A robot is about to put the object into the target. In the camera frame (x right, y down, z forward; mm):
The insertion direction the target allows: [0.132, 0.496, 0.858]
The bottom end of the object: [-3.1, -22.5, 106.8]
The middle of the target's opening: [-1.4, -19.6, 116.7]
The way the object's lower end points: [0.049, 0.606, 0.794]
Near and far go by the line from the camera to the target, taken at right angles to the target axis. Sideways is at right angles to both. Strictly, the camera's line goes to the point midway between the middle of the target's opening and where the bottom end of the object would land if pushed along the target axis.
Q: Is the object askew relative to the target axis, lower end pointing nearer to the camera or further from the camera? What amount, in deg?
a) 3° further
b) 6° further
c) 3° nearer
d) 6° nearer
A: d
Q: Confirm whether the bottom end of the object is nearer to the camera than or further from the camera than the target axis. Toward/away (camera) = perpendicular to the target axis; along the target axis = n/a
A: Nearer
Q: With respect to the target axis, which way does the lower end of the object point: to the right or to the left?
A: Left
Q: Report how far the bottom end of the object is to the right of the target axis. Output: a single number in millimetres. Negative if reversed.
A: -1
